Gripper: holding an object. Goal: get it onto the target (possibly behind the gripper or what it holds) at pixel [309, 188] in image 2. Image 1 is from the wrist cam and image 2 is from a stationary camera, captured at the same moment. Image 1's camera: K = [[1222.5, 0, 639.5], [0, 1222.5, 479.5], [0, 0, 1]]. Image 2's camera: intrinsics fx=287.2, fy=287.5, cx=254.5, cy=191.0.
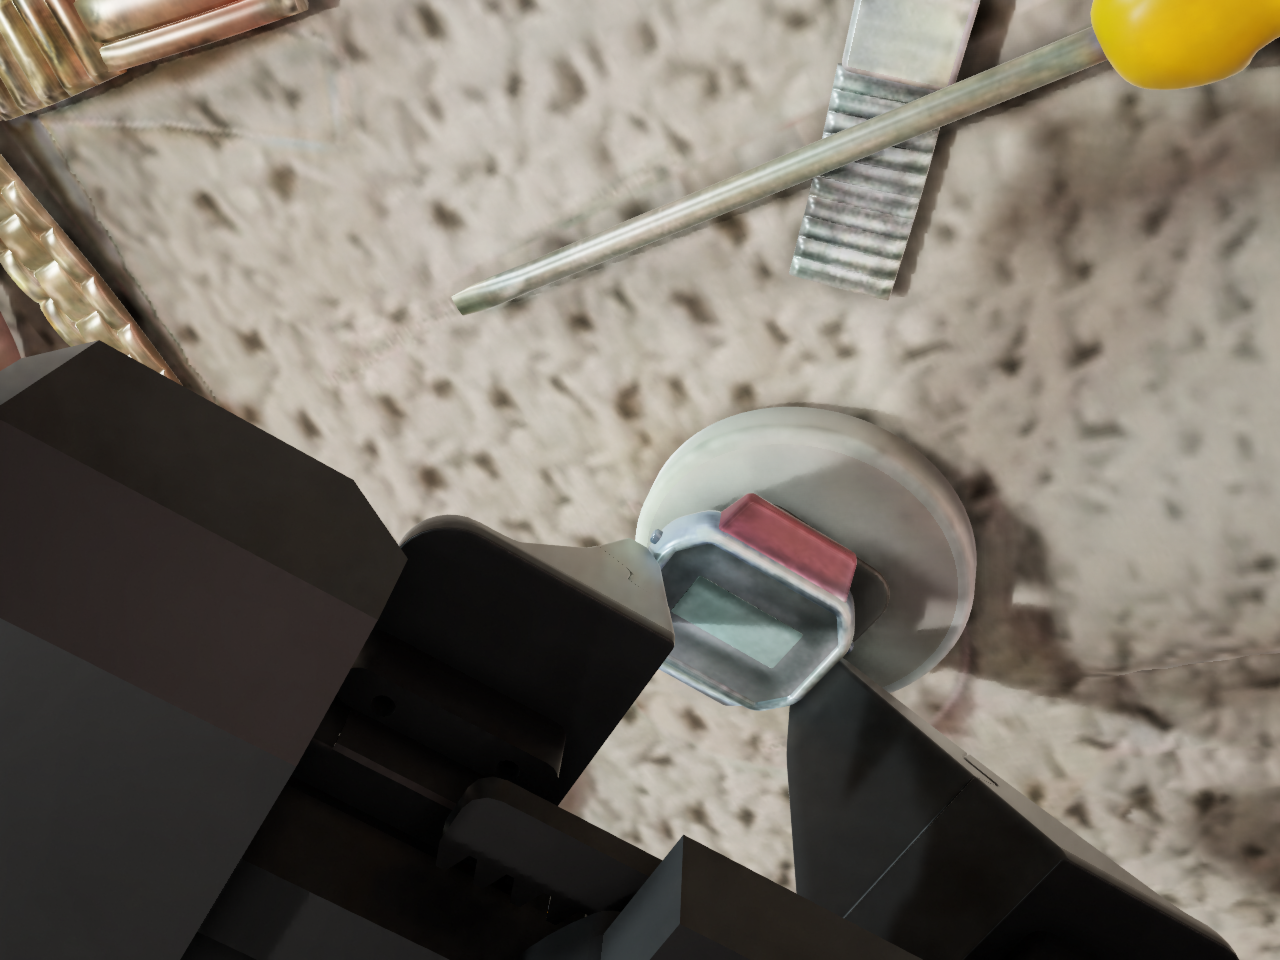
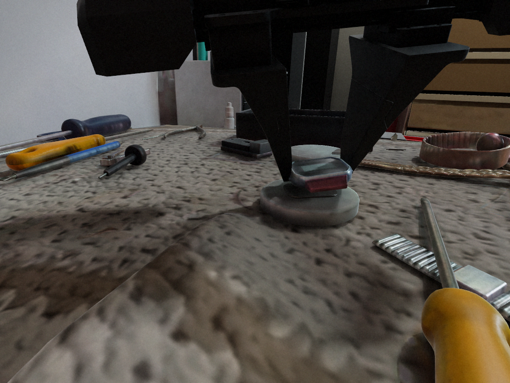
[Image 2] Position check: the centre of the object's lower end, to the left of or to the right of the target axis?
Right
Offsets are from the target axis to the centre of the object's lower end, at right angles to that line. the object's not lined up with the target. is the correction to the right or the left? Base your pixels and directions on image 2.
to the left
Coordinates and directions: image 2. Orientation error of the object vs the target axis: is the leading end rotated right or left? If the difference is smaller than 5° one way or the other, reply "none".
none
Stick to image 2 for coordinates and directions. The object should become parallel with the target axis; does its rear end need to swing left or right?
Right
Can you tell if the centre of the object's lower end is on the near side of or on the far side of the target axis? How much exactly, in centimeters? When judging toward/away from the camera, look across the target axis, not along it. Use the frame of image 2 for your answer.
Far side, 0.64 cm
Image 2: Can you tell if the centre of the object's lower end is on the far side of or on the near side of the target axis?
Far side
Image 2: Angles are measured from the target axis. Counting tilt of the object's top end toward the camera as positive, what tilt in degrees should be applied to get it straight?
-6°
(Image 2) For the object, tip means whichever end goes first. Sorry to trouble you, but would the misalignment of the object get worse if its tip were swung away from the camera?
Yes
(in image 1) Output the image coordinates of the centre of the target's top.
[790, 584]
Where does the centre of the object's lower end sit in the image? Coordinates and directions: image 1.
[738, 599]
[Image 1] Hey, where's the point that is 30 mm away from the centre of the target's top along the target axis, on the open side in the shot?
[755, 707]
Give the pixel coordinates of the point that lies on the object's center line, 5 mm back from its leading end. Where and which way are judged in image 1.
[735, 618]
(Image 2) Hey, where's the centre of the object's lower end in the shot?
[318, 177]
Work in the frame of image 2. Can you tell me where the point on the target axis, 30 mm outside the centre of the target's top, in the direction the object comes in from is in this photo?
[313, 137]
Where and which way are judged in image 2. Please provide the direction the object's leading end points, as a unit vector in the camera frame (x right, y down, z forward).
[0.08, 0.90, 0.43]
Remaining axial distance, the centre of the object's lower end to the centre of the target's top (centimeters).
0.52 cm
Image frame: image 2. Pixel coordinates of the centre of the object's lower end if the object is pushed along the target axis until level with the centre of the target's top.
[317, 185]
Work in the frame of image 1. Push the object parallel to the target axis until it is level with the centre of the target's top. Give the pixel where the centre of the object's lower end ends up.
[744, 580]
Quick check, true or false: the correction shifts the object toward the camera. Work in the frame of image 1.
True
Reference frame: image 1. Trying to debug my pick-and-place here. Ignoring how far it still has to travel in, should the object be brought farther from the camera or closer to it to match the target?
Closer
